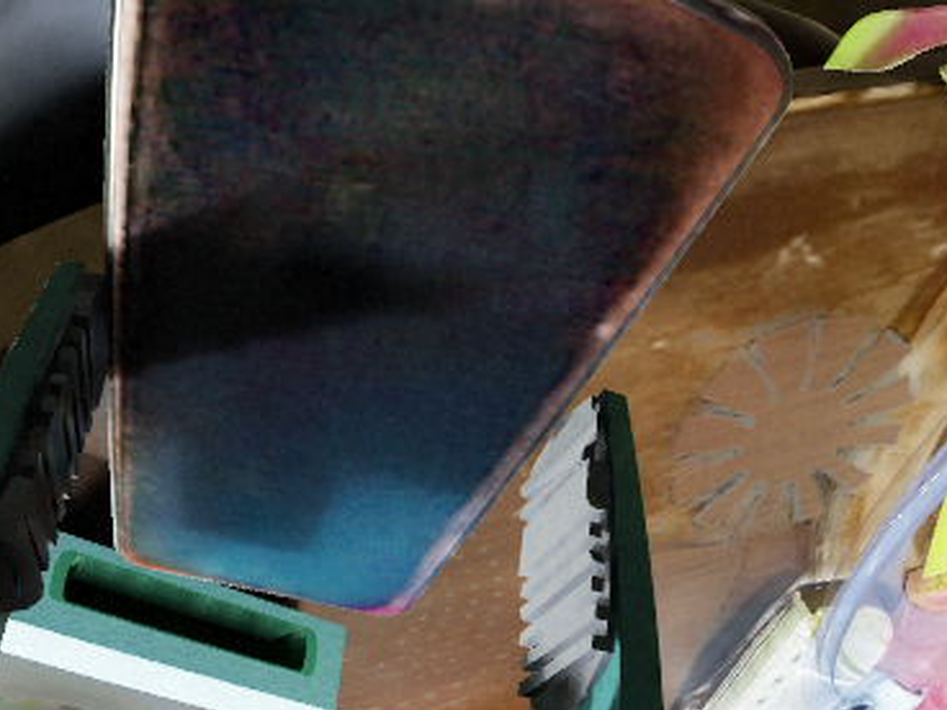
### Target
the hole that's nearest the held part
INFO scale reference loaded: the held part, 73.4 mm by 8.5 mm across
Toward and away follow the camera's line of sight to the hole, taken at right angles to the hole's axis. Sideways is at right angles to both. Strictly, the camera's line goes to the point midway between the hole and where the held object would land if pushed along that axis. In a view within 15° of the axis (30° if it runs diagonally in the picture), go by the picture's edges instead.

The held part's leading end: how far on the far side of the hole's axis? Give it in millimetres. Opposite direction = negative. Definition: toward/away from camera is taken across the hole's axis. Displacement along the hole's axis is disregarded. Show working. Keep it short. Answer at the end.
Leading end at (261, 579), hole at (192, 615)
Gap along the axis ≈ 43.3 mm
Pushed straight in, it lands at (194, 617)
Its miss has a component of 0.5 px to the far side
Scale that way ≈ 3.02 px/mm
Offset = 0.5 / 3.02 = 0.2 mm
So: 0.2
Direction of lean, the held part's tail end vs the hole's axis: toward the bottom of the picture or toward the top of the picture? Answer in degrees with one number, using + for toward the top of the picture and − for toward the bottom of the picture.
17
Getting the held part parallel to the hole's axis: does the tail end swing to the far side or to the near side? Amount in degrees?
far side, 12°
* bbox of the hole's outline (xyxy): [60, 553, 308, 672]
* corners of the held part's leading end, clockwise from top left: (135, 539), (390, 592), (387, 619), (128, 567)
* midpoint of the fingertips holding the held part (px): (337, 372)
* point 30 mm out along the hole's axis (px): (236, 591)
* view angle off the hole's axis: 26°
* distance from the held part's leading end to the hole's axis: 0.6 mm
